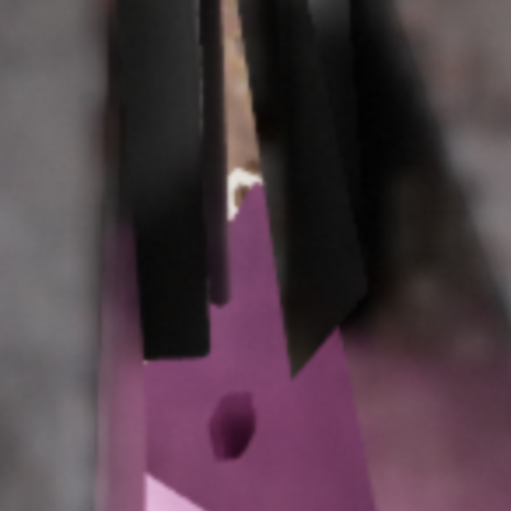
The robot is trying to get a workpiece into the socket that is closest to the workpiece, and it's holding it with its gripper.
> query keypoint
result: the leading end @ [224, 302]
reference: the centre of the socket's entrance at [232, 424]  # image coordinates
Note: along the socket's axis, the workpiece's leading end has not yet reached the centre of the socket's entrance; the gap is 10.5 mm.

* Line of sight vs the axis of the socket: 37.2°
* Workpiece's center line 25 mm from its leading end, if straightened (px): [208, 33]
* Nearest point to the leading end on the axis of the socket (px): [226, 319]
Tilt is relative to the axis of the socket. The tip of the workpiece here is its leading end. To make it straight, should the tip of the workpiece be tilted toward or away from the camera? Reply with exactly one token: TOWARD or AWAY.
TOWARD
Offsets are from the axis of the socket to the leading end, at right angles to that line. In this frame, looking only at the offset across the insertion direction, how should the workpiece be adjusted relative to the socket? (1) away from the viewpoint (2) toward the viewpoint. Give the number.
2
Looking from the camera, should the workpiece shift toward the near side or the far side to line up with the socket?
Near side
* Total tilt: 2.0°
